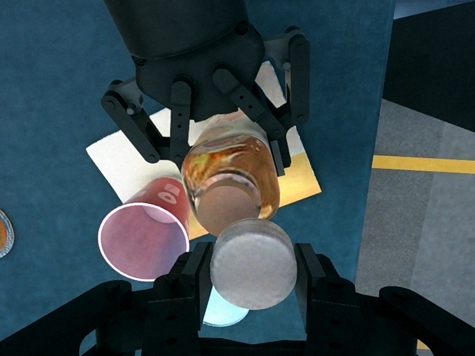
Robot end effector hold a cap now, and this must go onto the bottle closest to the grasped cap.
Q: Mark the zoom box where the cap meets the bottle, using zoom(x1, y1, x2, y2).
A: zoom(180, 160, 350, 330)
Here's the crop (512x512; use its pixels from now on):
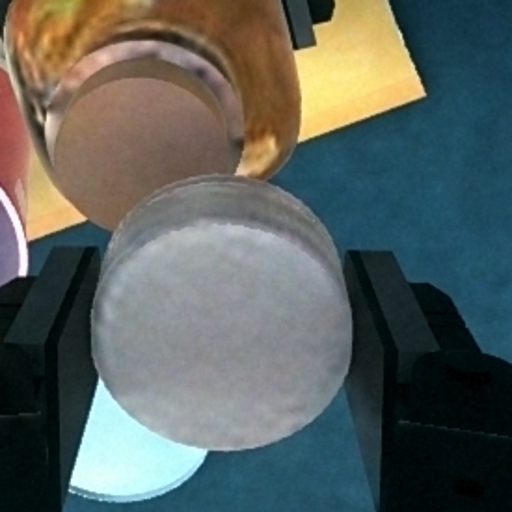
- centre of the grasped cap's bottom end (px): (221, 283)

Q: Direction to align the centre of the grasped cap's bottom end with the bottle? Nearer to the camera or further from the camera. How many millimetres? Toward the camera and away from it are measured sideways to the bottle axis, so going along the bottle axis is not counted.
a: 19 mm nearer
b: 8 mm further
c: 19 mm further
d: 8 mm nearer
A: d

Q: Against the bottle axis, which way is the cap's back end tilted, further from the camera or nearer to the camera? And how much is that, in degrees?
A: 4° nearer

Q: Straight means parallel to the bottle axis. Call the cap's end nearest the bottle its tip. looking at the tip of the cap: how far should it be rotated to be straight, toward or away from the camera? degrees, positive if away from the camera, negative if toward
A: -4°
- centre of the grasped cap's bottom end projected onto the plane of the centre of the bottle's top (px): (222, 207)
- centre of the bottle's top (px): (141, 160)
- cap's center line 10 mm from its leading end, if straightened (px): (221, 321)
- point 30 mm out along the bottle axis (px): (125, 249)
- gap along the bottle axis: 24 mm
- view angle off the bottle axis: 27°
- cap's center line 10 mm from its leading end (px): (220, 317)
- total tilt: 4°
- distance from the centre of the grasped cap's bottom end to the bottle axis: 17 mm
